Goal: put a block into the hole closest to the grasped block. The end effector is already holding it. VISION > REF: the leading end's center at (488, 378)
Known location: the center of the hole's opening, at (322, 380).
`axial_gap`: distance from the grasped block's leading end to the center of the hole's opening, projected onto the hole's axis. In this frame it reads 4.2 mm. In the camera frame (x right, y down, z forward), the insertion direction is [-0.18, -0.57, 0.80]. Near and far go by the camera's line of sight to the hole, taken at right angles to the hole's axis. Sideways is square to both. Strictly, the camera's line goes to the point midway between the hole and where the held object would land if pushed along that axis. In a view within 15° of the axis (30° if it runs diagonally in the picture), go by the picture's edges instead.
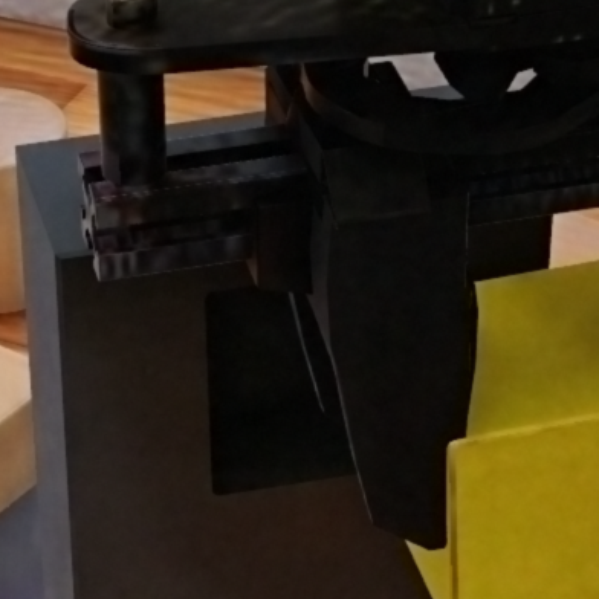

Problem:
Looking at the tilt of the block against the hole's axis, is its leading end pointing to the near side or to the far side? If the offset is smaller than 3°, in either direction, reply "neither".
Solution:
neither
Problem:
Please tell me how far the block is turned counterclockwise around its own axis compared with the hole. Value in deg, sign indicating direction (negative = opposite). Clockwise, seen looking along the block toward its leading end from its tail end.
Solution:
2.5
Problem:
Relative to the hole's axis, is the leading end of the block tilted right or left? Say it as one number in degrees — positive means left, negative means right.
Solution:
-0.7
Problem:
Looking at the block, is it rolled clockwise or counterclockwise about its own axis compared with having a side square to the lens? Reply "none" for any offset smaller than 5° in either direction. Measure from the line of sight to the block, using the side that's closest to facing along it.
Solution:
clockwise
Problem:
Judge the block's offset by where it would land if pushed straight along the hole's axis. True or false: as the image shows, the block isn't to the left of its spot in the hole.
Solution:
True
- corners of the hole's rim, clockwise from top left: (205, 292), (441, 257), (431, 462), (208, 497)
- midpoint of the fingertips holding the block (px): (530, 467)
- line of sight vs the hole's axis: 38.3°
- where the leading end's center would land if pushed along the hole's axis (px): (477, 359)
